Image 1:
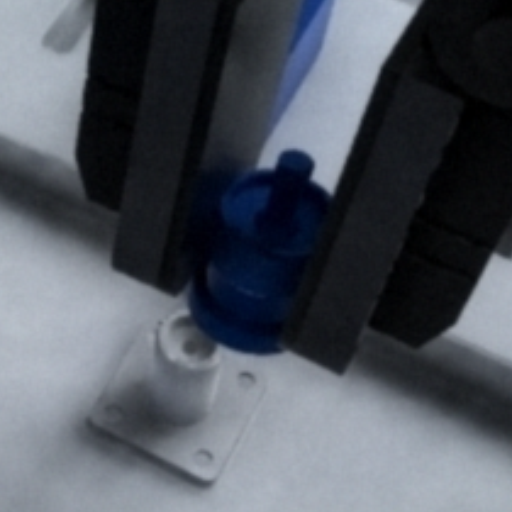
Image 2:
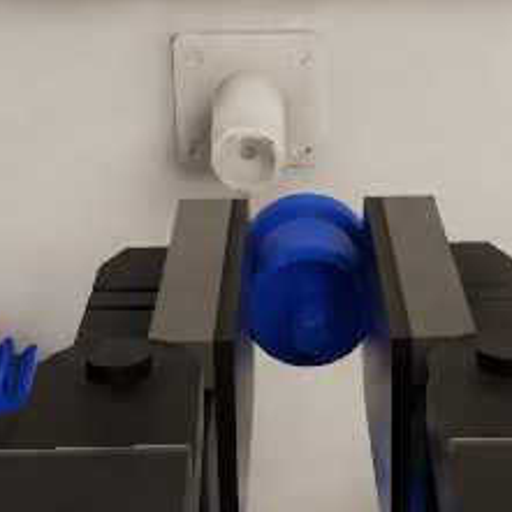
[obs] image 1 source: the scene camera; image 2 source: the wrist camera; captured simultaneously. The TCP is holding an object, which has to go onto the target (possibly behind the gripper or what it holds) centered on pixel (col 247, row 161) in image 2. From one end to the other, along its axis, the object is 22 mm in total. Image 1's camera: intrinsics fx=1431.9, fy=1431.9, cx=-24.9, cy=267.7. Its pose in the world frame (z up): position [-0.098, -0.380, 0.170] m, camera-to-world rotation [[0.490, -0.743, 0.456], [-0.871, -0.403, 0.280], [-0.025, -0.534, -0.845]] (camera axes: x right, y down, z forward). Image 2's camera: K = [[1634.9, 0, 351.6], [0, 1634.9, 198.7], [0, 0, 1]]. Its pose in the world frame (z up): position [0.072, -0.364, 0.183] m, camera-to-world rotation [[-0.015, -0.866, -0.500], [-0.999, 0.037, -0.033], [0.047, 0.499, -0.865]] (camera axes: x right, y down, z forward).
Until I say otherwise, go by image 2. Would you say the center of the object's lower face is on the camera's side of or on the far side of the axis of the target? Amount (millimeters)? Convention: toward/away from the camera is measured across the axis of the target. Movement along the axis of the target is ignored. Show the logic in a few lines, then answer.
Image 2: leading end at [306, 253], target at [247, 161]
Image 1: leading end at [250, 307], target at [191, 338]
Let g be the gap along the axis, d the offset away from image 2's camera, and s the offset to the right in image 2
s ≈ 6.2 mm
In image 2 it looks 9.4 mm out along the axis: 0.48 g + 0.88 d - 0.03 s = 9.4
In image 1 it looks 4.5 mm out along the axis: 0.5 g - 0.83 d - 0.24 s = 4.5
Solving: g = 15.8 mm, d = 2.3 mm
Final answer: far side, 2.3 mm
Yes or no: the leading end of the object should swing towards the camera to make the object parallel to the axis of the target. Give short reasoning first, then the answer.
If it were straight, the object would be seen about 32° from end-on
It's seen about 21° from end-on
Its tail end leans 32 - 21 = 11° towards the camera, so its leading end points away from the camera
Final answer: yes
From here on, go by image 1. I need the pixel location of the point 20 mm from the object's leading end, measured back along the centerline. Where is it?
[293, 172]
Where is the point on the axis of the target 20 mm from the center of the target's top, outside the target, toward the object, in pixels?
[211, 244]
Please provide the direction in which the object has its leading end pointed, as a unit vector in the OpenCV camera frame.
[-0.06, 0.66, 0.75]
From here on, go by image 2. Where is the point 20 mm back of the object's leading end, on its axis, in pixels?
[309, 332]
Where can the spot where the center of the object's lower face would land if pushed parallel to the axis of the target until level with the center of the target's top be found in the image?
[303, 179]
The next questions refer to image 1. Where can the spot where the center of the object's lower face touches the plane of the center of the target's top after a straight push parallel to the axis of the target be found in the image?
[231, 377]
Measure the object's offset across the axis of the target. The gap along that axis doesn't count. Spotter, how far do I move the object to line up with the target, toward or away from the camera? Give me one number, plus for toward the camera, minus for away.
-3.8 mm
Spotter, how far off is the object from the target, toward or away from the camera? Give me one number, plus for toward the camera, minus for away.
+3.8 mm
